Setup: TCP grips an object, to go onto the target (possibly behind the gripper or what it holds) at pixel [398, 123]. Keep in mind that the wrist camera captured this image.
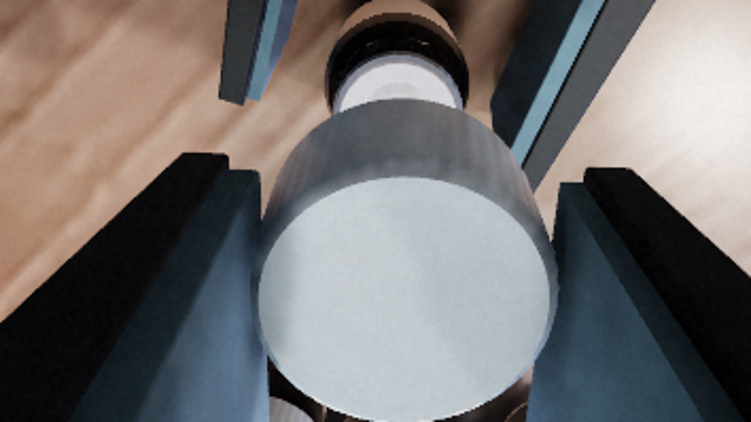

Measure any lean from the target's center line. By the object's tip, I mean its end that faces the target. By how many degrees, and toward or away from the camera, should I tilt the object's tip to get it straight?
4 degrees, away from the camera.
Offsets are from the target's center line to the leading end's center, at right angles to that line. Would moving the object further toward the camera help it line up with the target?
Yes
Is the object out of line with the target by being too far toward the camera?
No
